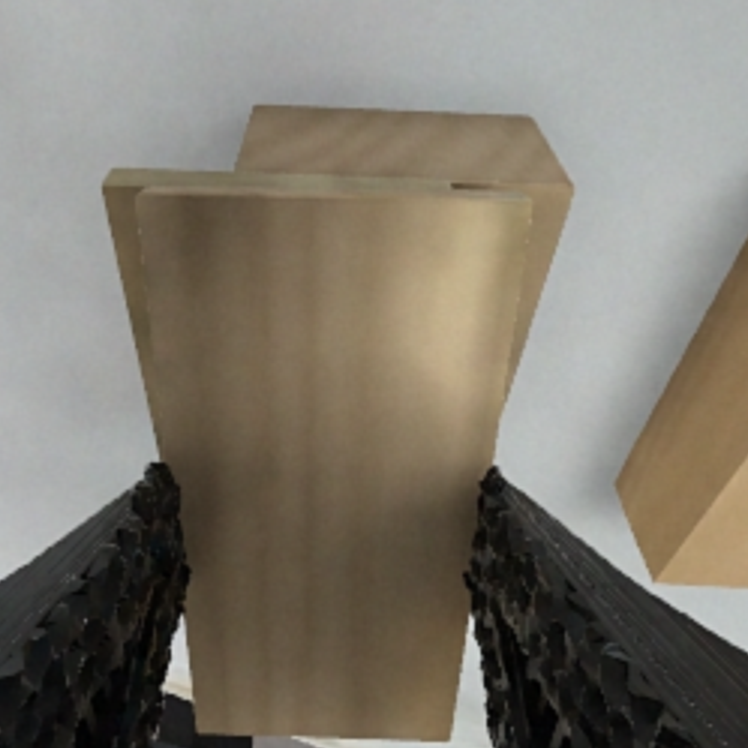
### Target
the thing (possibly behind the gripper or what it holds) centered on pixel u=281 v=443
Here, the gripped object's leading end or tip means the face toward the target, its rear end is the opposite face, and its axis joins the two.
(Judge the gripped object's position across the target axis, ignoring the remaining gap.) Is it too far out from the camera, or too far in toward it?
Too far in toward the camera, 4.2 mm.
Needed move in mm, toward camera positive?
-4.2 mm
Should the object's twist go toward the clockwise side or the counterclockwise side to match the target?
clockwise
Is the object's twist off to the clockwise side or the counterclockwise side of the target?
counterclockwise
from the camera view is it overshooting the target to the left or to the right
to the right
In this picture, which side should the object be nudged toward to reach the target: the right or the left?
It should be nudged toward the left.
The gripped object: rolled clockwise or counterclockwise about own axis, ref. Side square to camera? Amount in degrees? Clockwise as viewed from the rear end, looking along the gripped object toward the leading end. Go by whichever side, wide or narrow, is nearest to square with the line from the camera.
counterclockwise, 1 degree
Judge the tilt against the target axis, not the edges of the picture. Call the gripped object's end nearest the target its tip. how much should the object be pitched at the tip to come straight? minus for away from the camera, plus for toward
+16°
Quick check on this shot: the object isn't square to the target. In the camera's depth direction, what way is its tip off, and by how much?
Away from the camera, 16°
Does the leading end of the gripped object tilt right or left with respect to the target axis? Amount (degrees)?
right, 1 degree
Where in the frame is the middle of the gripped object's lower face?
(327, 504)
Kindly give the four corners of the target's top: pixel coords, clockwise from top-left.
(96, 184), (459, 198), (384, 587), (183, 579)
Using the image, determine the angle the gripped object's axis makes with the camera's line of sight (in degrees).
38 degrees
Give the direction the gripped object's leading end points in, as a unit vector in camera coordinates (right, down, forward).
[0.03, -0.43, 0.90]
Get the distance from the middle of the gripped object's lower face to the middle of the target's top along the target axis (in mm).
15.9 mm
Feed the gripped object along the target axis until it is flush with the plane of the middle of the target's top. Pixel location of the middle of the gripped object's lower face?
(329, 430)
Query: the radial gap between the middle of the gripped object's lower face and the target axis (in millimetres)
9.4 mm
